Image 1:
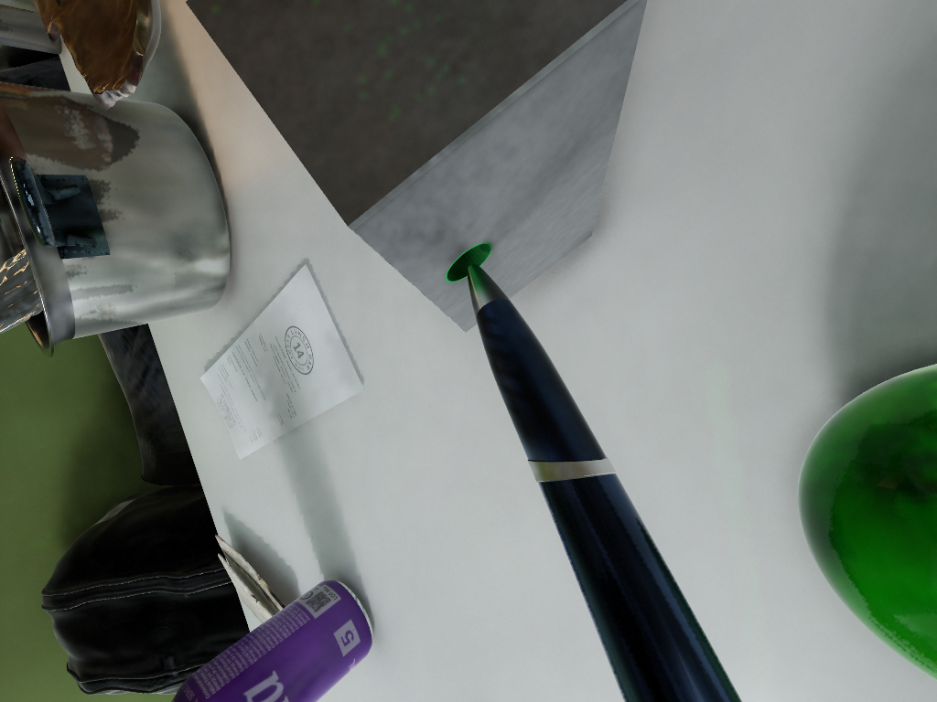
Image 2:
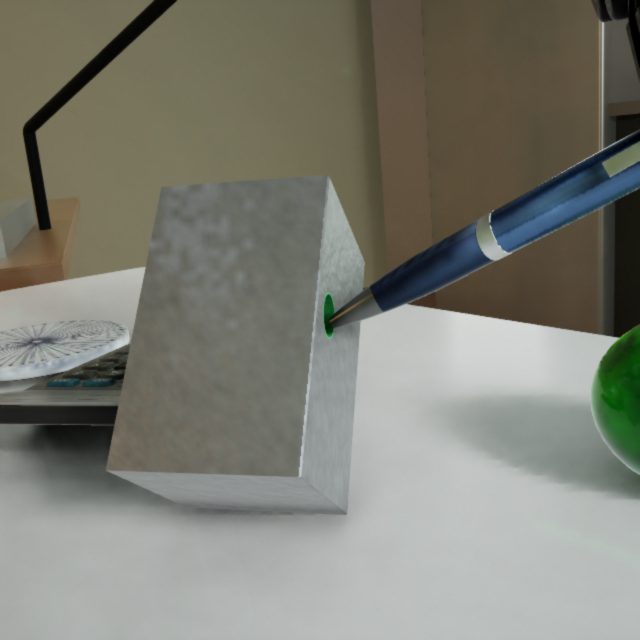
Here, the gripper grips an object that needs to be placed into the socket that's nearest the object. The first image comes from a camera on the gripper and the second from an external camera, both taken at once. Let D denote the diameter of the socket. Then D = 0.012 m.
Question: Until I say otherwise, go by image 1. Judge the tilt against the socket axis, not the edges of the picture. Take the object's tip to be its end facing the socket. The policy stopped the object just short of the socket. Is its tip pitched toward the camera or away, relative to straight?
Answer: Its tip is pitched away from the camera.
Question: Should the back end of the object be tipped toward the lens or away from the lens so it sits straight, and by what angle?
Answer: Away from the lens, 25°
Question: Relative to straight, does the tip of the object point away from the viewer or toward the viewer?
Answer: away
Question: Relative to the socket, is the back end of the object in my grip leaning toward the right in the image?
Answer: No
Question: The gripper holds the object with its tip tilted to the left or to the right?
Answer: The tip is tilted to the right.
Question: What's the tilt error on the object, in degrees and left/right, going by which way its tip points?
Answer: 9° right
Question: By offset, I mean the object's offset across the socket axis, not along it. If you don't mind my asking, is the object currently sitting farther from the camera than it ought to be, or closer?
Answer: farther
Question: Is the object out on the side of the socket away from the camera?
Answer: Yes
